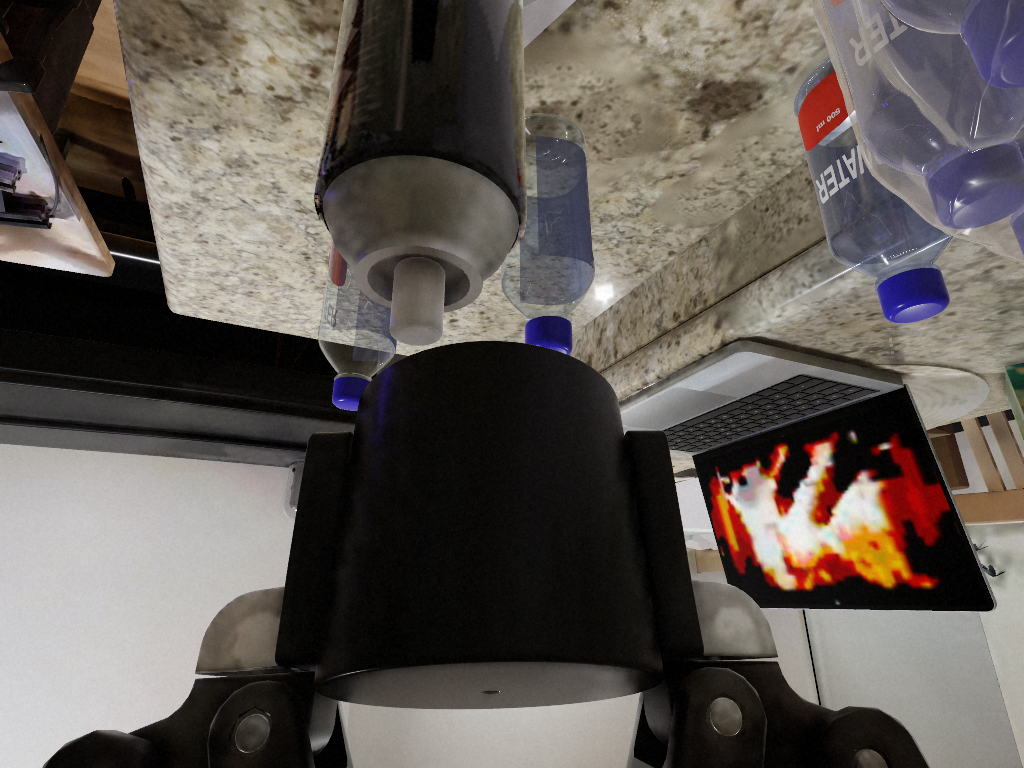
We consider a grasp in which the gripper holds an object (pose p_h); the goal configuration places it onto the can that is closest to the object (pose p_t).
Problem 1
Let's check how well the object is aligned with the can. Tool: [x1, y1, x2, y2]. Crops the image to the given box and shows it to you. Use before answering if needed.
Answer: [220, 250, 660, 690]
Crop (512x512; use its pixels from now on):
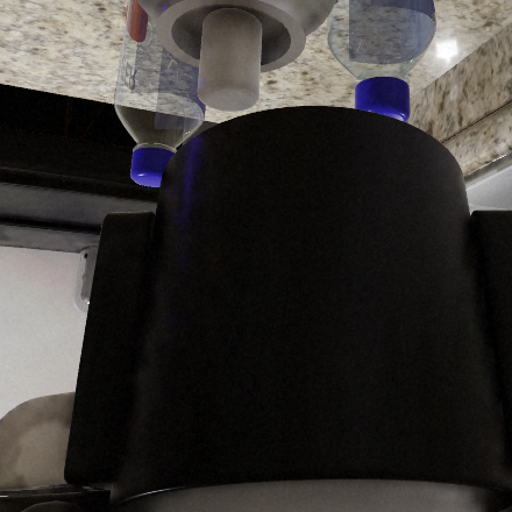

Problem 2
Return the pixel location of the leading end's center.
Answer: [314, 201]

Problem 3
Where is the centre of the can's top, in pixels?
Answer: [228, 101]

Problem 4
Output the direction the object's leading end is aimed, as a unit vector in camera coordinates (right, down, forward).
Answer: [-0.03, -0.81, 0.59]

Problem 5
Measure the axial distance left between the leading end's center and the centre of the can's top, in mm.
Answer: 22.7 mm

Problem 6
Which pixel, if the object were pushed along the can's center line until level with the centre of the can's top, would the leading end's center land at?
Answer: [315, 83]

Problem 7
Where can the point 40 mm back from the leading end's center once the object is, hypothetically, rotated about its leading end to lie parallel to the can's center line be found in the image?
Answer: [312, 456]

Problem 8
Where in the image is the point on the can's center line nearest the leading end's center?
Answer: [221, 213]

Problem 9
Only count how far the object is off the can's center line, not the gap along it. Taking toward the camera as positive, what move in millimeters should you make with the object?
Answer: -8.9 mm

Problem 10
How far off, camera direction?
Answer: 8.9 mm too close to the camera.

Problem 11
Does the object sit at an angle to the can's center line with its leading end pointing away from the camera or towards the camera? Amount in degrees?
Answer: Away, 15 degrees

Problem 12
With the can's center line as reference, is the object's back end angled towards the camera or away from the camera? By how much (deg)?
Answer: Towards, 15 degrees

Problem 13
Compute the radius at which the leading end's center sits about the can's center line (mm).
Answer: 18.5 mm

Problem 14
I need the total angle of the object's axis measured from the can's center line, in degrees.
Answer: 15 degrees
